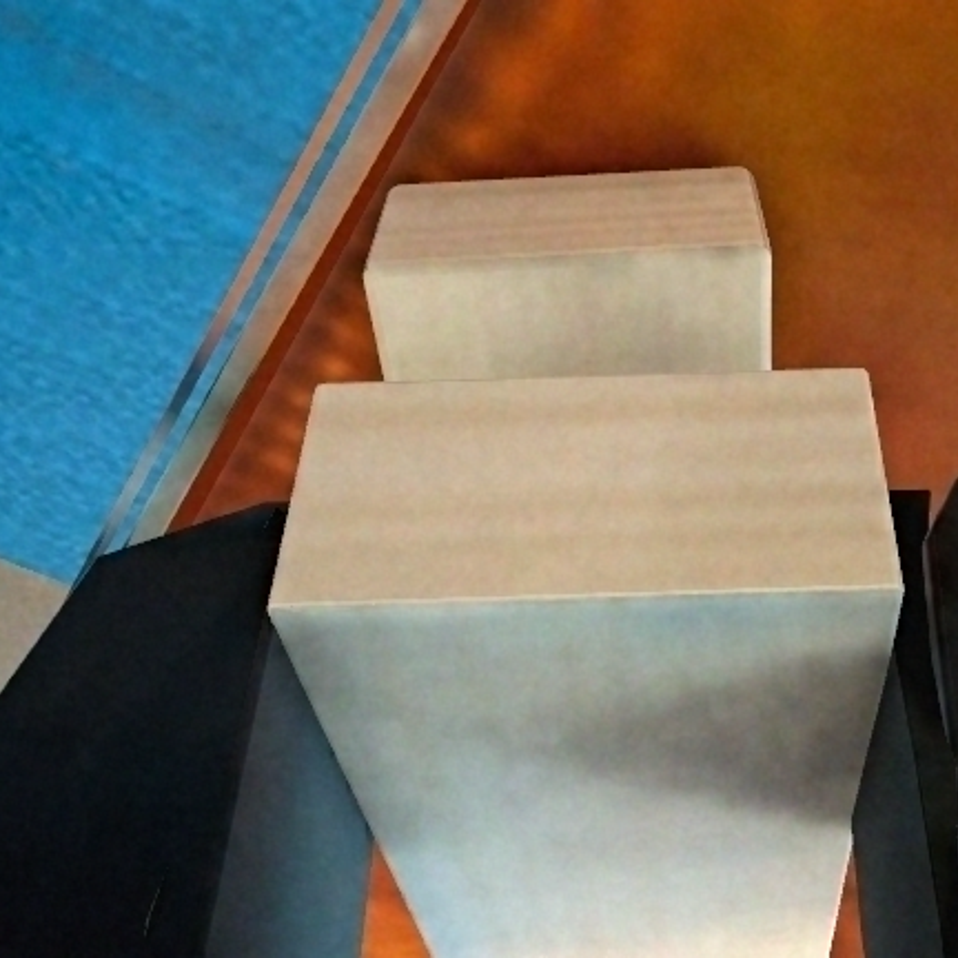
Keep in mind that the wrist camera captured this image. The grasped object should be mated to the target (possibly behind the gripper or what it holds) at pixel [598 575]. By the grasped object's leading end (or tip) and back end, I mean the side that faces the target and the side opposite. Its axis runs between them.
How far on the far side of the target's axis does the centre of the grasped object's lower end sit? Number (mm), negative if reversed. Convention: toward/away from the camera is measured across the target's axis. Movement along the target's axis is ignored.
-7.6

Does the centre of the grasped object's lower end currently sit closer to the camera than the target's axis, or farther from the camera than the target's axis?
Closer

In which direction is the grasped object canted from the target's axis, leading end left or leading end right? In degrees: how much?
Right, 1°

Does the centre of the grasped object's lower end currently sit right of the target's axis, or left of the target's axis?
Right

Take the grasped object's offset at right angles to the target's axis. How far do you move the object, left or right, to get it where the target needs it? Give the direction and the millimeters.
1.8 mm left

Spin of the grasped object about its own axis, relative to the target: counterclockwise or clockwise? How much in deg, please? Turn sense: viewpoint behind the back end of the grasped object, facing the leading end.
Clockwise, 1°

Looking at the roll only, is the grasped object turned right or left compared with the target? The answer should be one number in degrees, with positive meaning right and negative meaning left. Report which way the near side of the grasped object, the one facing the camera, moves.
1

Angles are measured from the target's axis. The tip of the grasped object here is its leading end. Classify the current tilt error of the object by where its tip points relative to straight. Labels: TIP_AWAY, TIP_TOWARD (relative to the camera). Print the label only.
TIP_TOWARD

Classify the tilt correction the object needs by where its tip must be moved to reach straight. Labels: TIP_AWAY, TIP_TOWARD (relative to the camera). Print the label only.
TIP_AWAY

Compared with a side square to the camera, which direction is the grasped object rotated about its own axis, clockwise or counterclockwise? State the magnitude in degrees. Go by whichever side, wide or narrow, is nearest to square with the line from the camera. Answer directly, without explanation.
Counterclockwise, 3°

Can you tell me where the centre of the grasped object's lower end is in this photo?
(621, 673)

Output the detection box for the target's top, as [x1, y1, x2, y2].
[353, 241, 775, 815]

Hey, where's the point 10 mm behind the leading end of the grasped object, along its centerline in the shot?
(621, 804)

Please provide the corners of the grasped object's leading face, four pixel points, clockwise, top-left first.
(313, 380), (868, 364), (803, 845), (475, 855)

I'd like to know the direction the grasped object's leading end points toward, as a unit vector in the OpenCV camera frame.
[-0.03, -0.77, 0.64]

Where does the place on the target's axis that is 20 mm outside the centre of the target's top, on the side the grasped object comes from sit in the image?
(598, 754)

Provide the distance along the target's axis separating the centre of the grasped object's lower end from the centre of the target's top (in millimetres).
19.1 mm

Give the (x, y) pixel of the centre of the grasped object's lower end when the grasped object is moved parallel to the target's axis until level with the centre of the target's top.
(618, 506)

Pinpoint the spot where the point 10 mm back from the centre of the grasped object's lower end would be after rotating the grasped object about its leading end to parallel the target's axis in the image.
(624, 784)

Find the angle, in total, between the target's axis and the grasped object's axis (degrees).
13°
